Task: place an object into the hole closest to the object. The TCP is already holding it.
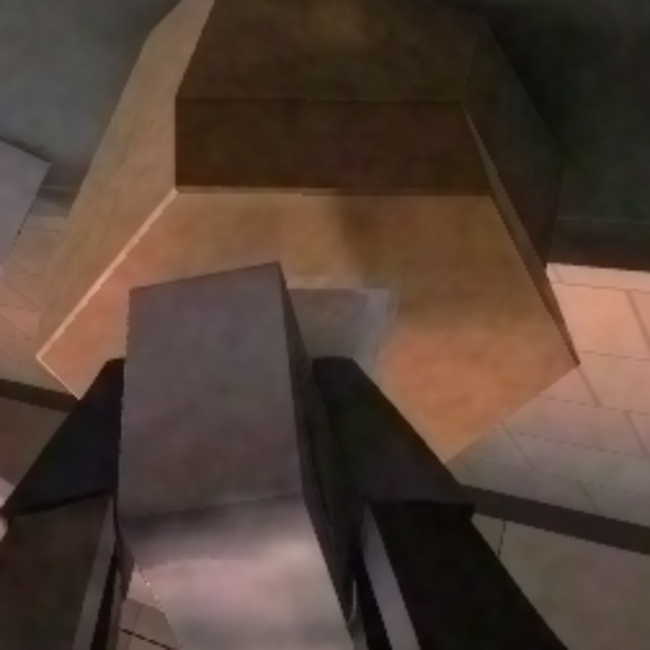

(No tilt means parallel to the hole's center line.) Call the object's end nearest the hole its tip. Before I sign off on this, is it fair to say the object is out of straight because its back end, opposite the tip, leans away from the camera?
No

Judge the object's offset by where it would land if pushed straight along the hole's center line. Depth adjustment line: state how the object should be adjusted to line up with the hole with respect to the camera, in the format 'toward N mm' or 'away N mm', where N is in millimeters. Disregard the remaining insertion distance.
away 23.7 mm

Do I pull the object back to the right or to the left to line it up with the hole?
right

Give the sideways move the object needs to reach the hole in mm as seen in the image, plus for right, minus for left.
+11.5 mm

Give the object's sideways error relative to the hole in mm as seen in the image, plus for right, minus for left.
-11.5 mm

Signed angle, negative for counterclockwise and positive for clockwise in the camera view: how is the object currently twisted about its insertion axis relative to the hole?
-16.2°

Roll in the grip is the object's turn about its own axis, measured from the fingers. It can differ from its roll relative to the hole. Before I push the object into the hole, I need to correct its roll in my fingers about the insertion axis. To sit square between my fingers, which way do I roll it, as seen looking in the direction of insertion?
Clockwise

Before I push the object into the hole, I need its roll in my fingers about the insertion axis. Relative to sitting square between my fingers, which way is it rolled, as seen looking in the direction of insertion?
Counterclockwise

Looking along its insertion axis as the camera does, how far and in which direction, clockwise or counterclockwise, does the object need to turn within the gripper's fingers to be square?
It needs to turn 15.2° clockwise in the fingers.
